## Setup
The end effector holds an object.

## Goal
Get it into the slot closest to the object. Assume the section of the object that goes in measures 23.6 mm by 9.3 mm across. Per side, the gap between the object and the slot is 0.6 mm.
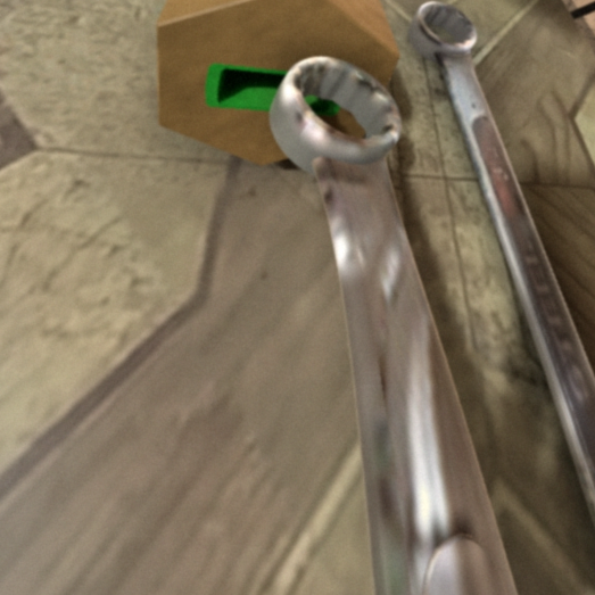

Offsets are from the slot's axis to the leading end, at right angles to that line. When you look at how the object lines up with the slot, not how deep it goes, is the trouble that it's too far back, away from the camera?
No

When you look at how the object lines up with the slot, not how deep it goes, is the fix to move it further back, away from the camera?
Yes

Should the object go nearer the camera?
No

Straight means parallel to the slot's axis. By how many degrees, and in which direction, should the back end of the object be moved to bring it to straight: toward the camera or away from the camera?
2.4°, away from the camera

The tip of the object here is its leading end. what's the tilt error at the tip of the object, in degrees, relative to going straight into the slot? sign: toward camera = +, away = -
-2.4°

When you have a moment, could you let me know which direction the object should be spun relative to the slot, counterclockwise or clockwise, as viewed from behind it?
Counterclockwise

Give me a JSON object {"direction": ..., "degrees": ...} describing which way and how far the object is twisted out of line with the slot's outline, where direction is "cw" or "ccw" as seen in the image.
{"direction": "cw", "degrees": 11.9}

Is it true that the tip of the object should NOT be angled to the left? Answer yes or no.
yes

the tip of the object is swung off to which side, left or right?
left

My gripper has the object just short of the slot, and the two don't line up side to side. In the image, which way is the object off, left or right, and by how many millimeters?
Right, 10.8 mm

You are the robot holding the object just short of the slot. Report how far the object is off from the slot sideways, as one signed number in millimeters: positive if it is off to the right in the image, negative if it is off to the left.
+10.8 mm
